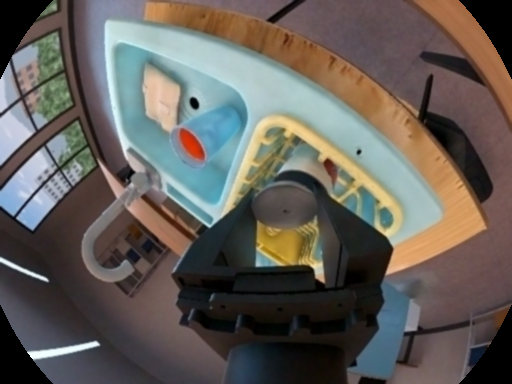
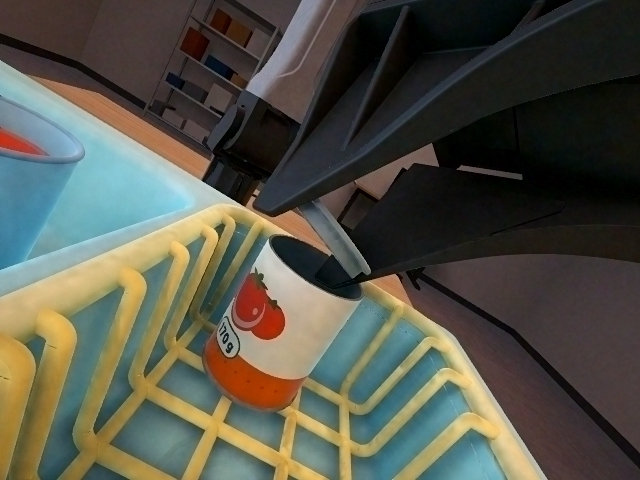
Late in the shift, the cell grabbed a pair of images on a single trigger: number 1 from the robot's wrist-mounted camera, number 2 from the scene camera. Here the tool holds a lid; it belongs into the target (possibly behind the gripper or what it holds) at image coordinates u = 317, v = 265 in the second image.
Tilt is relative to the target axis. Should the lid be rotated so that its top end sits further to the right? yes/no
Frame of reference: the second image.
no
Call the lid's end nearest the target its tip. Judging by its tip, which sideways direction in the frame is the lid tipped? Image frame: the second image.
Left
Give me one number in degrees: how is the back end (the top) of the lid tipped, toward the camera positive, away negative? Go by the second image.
-13.7°
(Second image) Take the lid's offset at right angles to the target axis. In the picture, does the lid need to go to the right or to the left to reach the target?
It needs to go to the right.
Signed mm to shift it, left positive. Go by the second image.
-6 mm
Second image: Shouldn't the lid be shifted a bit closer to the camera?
No
